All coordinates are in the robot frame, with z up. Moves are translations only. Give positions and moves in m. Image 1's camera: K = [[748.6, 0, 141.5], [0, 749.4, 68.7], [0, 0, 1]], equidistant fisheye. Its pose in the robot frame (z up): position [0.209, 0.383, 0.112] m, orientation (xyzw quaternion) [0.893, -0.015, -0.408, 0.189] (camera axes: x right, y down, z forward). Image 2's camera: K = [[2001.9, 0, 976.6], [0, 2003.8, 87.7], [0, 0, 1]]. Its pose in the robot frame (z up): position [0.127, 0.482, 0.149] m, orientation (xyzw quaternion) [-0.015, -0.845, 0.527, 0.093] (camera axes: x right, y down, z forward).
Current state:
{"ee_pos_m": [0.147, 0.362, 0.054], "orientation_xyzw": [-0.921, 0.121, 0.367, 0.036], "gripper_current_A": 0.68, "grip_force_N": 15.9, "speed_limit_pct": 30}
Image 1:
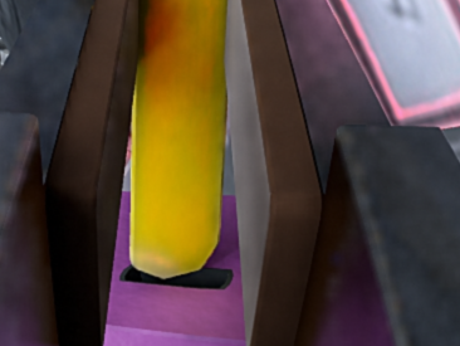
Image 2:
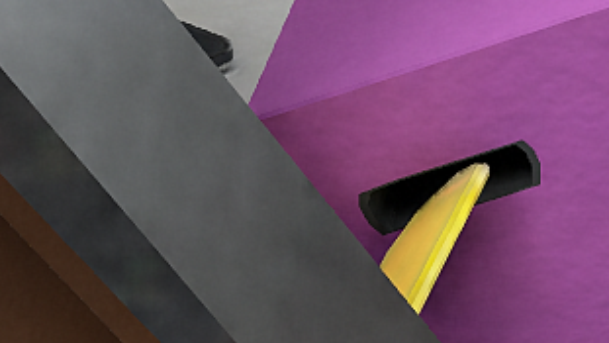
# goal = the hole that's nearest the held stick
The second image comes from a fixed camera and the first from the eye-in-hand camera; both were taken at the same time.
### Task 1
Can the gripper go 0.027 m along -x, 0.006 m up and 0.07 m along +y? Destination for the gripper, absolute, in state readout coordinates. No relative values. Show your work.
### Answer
Now at [0.147, 0.362, 0.054]
Move by [-0.027, 0.070, 0.006]
x: 0.147 - 0.027 = 0.120
y: 0.362 + 0.070 = 0.432
z: 0.054 + 0.006 = 0.060
=> [0.120, 0.432, 0.060]
